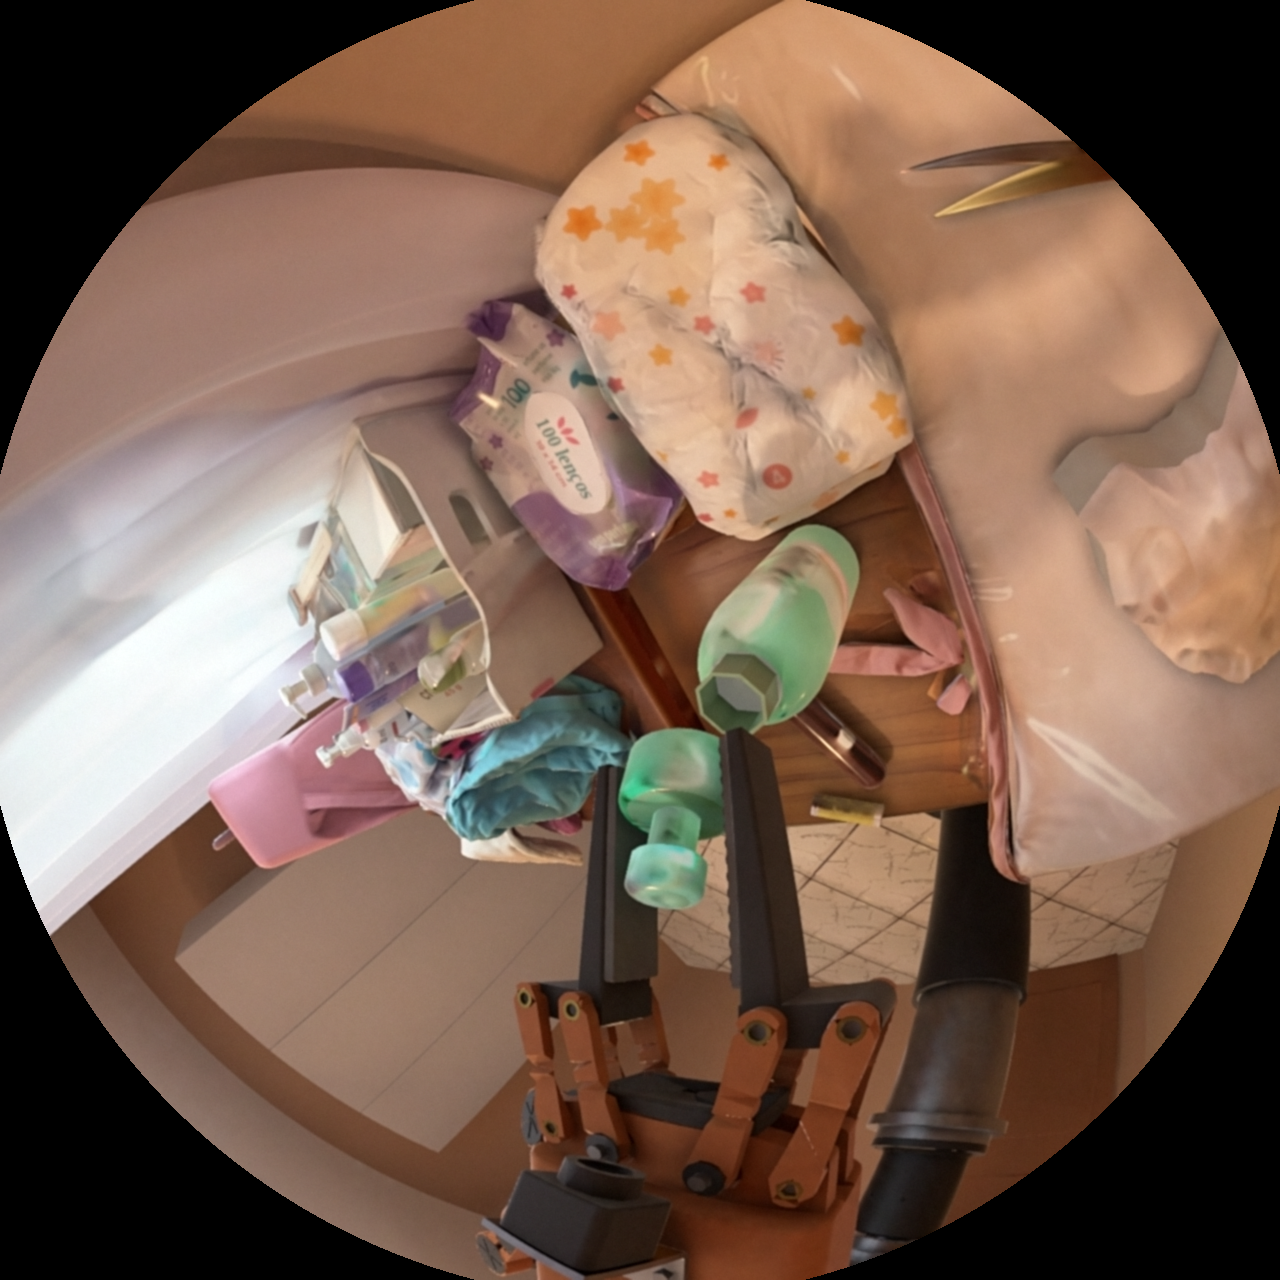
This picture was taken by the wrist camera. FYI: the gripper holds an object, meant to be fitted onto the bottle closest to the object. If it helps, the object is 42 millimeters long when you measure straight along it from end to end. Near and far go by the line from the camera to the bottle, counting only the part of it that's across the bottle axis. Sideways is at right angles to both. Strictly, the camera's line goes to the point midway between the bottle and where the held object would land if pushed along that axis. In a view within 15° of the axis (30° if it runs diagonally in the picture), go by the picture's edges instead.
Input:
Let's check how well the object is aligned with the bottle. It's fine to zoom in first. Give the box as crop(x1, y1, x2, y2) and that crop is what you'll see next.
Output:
crop(520, 610, 880, 970)
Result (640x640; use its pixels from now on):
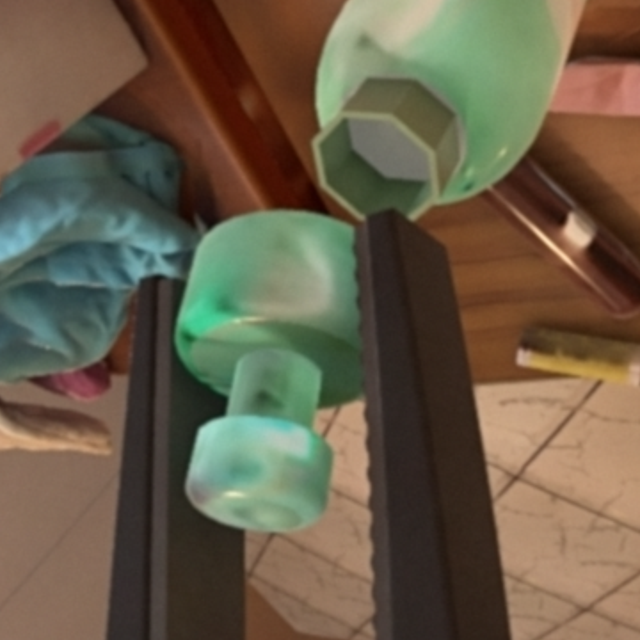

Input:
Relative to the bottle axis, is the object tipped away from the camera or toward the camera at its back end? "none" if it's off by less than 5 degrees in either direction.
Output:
none

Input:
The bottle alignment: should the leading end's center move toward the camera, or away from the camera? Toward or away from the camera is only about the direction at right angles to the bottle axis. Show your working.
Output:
Leading end at (295, 274), bottle at (374, 169)
Gap along the axis ≈ 35.3 mm
Pushed straight on, it lands at (375, 160)
Its miss has a component of 8.0 px toward the camera
Scale that way ≈ 3.86 px/mm
Offset = 8.0 / 3.86 = 2.1 mm
Final answer: Away

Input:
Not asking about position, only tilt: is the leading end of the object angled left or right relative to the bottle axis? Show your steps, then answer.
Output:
Leading end at (295, 274)
30 mm back along its center line: (267, 438)
If it were straight, that would be at (199, 402)
The difference has a component of 75.8 px right
At about 6.94 px/mm, that's 75.8 / 6.94 = 10.9 mm
Its back end leans asin(10.9 / 30) = 21° that way, so its leading end points left
Final answer: Left
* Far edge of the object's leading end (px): (261, 321)
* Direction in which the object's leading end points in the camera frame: [0.20, -0.62, 0.76]
